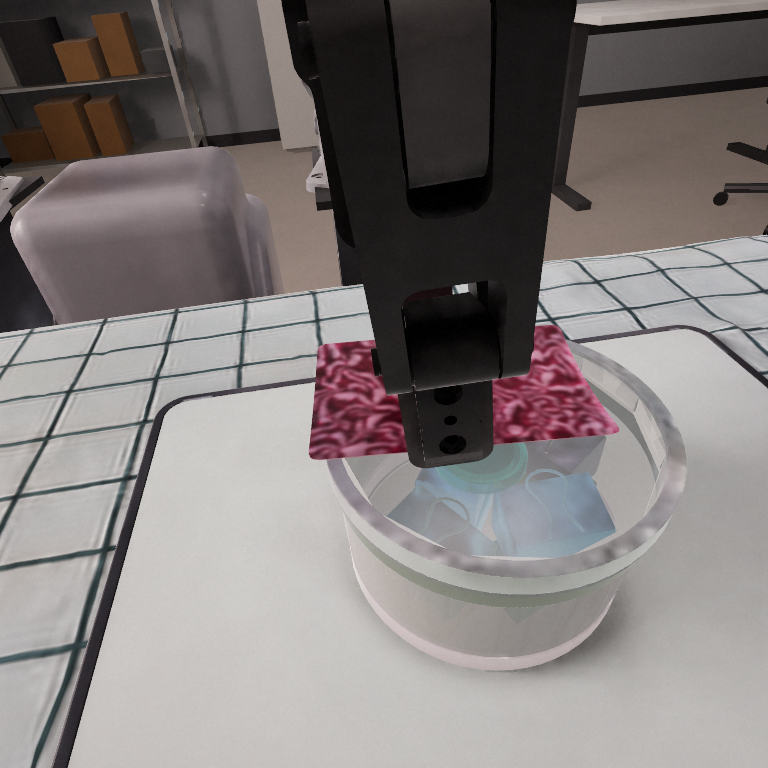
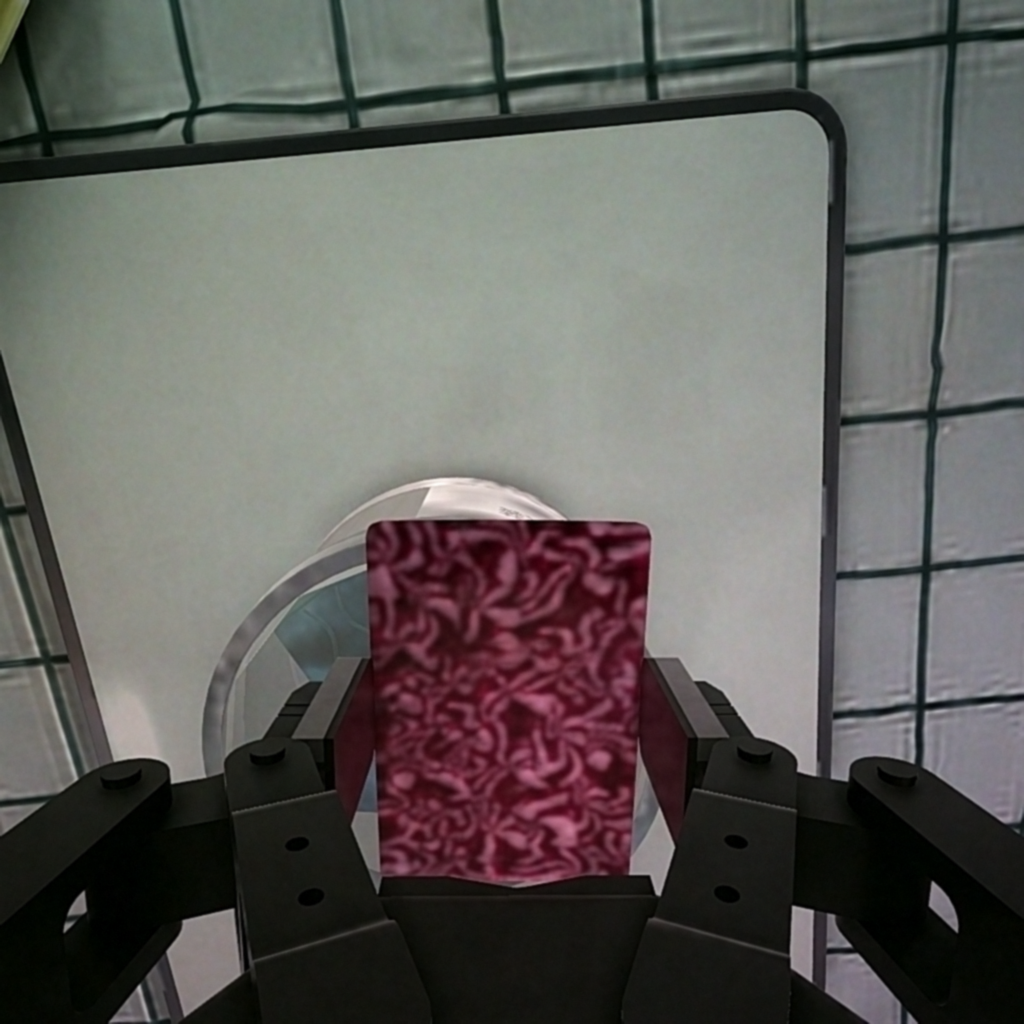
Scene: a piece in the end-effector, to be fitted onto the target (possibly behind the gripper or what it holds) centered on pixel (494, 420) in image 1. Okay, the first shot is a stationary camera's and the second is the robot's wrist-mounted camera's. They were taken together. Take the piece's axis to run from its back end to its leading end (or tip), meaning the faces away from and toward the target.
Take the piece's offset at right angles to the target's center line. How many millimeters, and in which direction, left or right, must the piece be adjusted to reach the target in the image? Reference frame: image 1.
14 mm, right

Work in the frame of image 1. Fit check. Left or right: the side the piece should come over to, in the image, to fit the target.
Right

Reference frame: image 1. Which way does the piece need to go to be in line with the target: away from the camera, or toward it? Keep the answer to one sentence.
It needs to go toward the camera.

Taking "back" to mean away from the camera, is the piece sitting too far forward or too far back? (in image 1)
too far back

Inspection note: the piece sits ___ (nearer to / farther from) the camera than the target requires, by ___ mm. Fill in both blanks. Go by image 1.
Farther from, 11 mm
